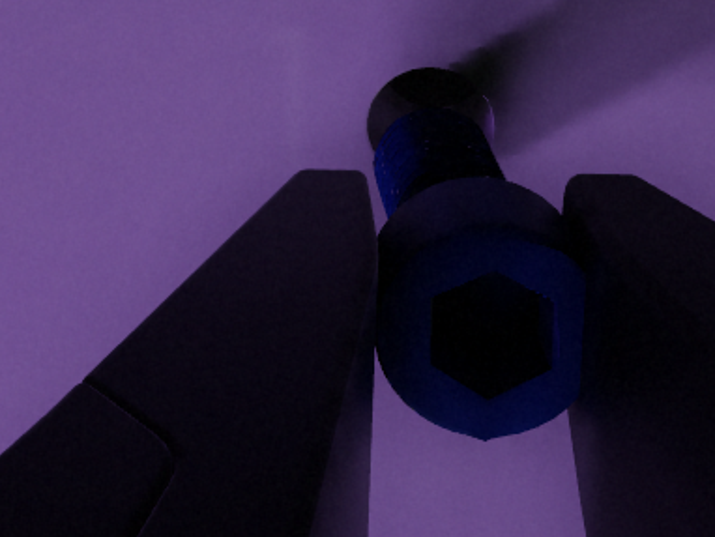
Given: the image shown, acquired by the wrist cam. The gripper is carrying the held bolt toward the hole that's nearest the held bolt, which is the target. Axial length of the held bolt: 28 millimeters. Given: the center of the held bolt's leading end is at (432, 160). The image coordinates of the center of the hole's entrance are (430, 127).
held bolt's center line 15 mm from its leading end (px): (450, 242)
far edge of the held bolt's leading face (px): (429, 216)
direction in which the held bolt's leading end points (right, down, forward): [-0.01, -0.21, 0.98]
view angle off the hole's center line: 24 degrees
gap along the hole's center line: 4.0 mm
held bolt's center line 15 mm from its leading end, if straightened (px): (426, 262)
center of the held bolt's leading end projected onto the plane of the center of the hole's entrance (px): (433, 136)
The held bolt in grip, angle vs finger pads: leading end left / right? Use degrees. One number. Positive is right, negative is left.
0
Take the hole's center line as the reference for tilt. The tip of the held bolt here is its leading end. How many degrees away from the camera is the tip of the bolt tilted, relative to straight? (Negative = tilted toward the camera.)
5°
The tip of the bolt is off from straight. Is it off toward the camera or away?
away
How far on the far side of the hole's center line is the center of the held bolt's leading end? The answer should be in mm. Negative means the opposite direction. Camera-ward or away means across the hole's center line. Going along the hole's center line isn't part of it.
0.7
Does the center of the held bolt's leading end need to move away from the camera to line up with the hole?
no
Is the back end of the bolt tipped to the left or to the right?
right
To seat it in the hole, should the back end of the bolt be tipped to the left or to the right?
left
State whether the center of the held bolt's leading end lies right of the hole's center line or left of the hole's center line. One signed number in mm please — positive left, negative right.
-0.2
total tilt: 8 degrees
